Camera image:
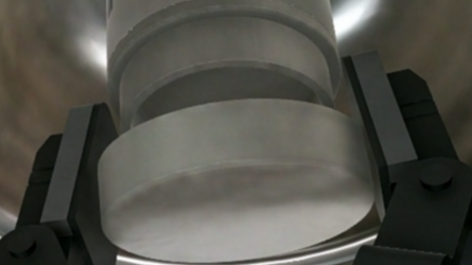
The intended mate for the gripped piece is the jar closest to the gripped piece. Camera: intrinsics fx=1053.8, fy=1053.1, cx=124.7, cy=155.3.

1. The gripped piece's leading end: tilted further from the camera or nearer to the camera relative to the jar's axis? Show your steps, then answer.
Leading end at (230, 159)
10 mm back along its center line: (236, 208)
If it were straight, that would be at (234, 203)
The difference has a component of 6.1 px further from the camera
At about 2.93 px/mm, that's 6.1 / 2.93 = 2.1 mm
Its tail end leans asin(2.1 / 10) = 12° that way, so its leading end points nearer to the camera
=> Nearer
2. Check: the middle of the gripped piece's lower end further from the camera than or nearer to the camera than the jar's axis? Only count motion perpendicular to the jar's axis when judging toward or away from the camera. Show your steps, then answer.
Leading end at (230, 159), jar at (227, 131)
Gap along the axis ≈ 9.2 mm
Pushed straight on, it lands at (226, 122)
Its miss has a component of 9.3 px nearer to the camera
Scale that way ≈ 3.07 px/mm
Offset = 9.3 / 3.07 = 3.0 mm
=> Nearer
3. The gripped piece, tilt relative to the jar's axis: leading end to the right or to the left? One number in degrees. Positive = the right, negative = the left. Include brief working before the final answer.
Leading end at (230, 159)
10 mm back along its center line: (236, 208)
If it were straight, that would be at (234, 203)
The difference has a component of 1.5 px to the right
At about 5.38 px/mm, that's 1.5 / 5.38 = 0.3 mm
Its tail end leans asin(0.3 / 10) = 2° that way, so its leading end points to the left
=> -2
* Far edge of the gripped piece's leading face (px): (233, 207)
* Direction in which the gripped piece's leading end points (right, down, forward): [-0.07, -0.91, 0.41]
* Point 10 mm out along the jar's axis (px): (231, 172)
